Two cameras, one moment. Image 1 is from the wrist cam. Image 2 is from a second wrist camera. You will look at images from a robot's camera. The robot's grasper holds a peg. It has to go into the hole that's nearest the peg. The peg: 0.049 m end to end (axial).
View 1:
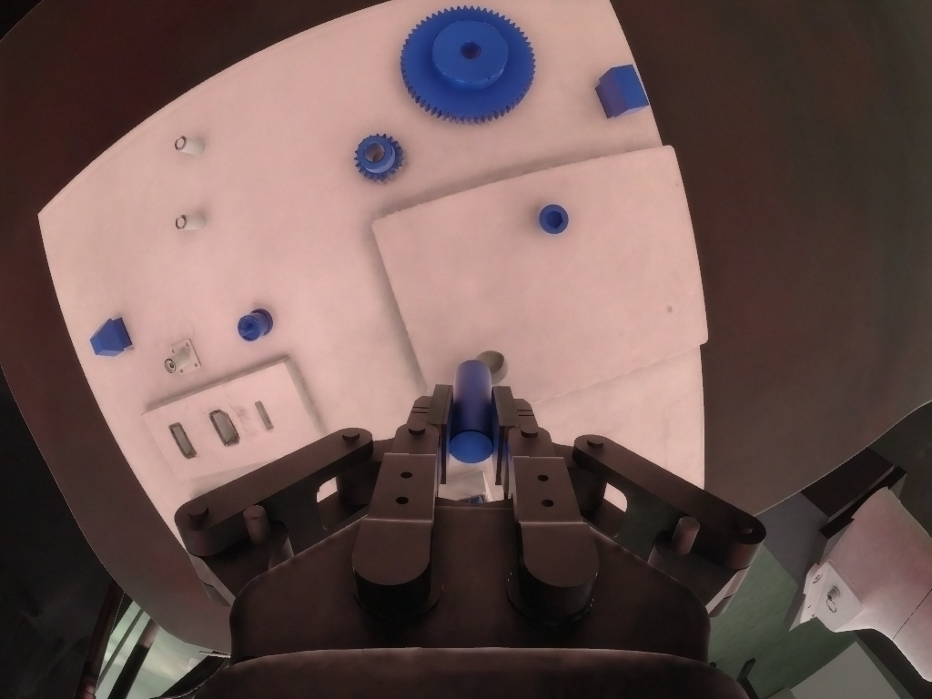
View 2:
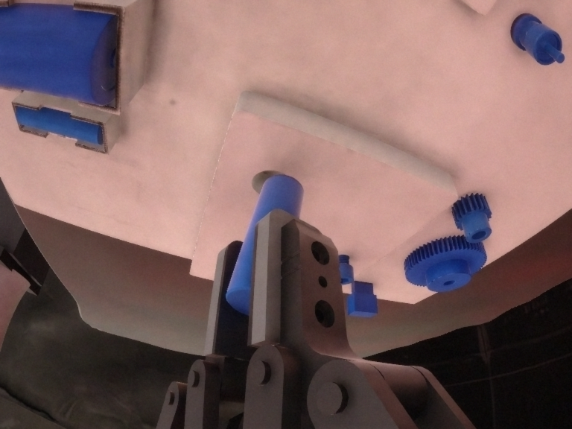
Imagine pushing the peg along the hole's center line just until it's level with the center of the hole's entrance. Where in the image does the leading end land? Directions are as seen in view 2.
[284, 174]
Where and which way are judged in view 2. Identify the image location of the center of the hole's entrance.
[272, 185]
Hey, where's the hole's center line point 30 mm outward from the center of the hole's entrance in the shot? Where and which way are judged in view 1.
[498, 392]
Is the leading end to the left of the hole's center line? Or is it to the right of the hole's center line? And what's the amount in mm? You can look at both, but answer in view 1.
8.4 mm left
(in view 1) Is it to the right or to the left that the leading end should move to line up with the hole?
right
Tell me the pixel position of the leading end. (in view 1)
[472, 374]
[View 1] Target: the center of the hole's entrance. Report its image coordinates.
[490, 368]
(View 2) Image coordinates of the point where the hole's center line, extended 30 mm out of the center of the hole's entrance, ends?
[264, 247]
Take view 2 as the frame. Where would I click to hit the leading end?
[283, 190]
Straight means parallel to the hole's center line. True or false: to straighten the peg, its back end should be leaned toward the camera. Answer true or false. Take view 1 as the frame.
true
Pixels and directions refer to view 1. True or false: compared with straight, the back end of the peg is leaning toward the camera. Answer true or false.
false
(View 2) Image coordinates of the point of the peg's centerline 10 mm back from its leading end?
[278, 208]
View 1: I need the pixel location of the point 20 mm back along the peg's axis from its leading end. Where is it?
[472, 400]
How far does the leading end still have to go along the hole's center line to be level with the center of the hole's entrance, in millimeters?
8.8 mm
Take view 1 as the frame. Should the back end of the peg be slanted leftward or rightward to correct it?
It should be slanted rightward.
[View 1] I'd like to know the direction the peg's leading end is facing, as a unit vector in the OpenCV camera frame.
[0.03, -0.46, 0.89]
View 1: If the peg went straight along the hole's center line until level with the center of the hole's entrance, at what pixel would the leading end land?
[471, 368]
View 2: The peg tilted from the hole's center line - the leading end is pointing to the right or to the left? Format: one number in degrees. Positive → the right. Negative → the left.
+6
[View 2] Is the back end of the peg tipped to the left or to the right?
left
